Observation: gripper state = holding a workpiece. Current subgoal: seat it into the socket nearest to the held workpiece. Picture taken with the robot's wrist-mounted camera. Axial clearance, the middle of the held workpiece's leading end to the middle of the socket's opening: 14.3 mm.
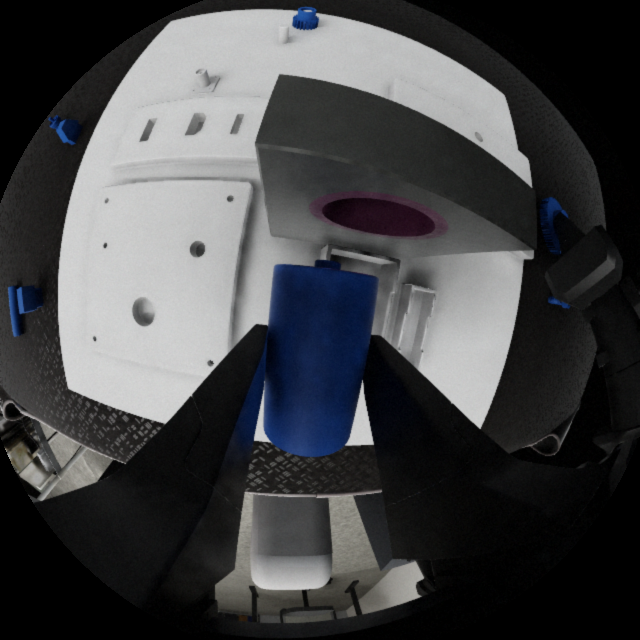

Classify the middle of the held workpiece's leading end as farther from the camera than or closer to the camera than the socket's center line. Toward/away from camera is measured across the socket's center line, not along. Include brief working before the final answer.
Leading end at (328, 261), socket at (378, 220)
Gap along the axis ≈ 14.3 mm
Pushed straight in, it lands at (334, 217)
Its miss has a component of 3.8 px farther from the camera
Scale that way ≈ 0.92 px/mm
Offset = 3.8 / 0.92 = 4.1 mm
Answer: Farther

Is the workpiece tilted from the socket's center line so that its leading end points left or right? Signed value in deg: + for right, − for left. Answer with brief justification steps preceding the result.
Leading end at (328, 261)
50 mm back along its center line: (309, 405)
If it were straight, that would be at (305, 406)
The difference has a component of 3.4 px right
At about 2.81 px/mm, that's 3.4 / 2.81 = 1.2 mm
Its rear end leans asin(1.2 / 50) = 1° that way, so its leading end points left
Answer: -1

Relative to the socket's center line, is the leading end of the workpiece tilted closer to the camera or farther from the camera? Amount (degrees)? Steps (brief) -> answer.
Leading end at (328, 261)
50 mm back along its center line: (309, 405)
If it were straight, that would be at (305, 406)
The difference has a component of 2.1 px farther from the camera
At about 1.39 px/mm, that's 2.1 / 1.39 = 1.5 mm
Its rear end leans asin(1.5 / 50) = 2° that way, so its leading end points closer to the camera
Answer: Closer, 2 degrees
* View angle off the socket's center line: 73 degrees
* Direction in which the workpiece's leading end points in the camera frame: [0.12, -0.98, -0.18]
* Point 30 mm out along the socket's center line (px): (363, 319)
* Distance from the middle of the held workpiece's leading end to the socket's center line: 13.9 mm
